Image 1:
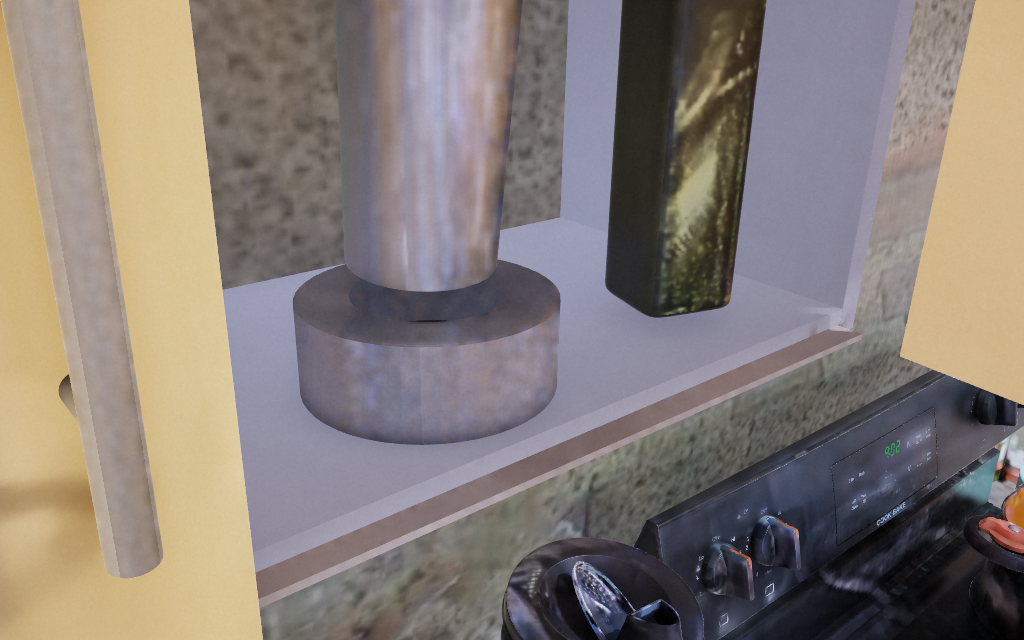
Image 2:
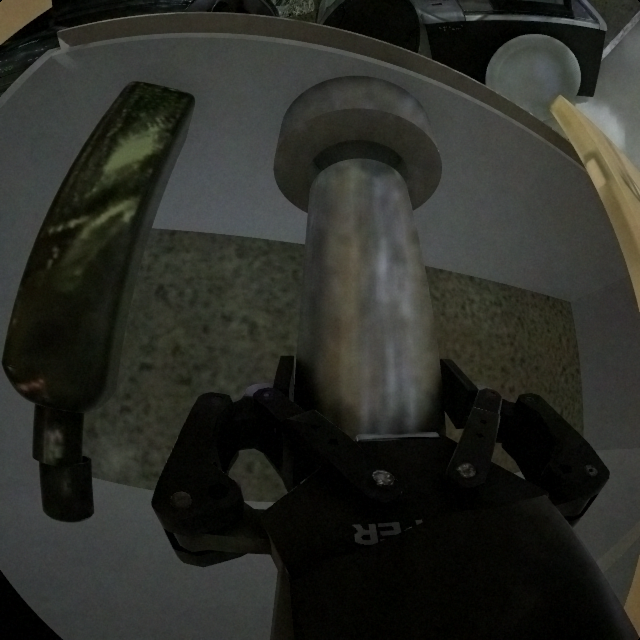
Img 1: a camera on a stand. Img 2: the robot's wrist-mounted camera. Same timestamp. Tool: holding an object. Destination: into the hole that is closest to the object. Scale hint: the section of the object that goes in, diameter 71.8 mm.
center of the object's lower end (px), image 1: (421, 261)
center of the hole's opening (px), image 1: (428, 292)
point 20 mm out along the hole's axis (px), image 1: (427, 251)
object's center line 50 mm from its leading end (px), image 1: (424, 156)
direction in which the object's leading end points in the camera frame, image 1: [-0.07, 0.89, 0.44]
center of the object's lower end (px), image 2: (358, 195)
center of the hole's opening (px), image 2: (358, 177)
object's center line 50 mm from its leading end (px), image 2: (362, 251)
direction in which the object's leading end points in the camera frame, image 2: [0.02, -0.92, 0.38]
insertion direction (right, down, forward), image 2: [0.04, -0.95, 0.30]
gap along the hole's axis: 14.8 mm
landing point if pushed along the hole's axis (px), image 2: (358, 180)
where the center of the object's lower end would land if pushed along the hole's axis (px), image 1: (422, 290)
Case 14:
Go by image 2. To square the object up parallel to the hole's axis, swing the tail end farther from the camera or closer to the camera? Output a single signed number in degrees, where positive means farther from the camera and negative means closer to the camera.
5
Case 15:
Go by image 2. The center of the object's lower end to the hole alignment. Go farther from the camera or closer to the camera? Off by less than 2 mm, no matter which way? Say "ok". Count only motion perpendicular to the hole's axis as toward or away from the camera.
closer
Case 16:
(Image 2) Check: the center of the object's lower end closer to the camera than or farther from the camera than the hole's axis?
farther
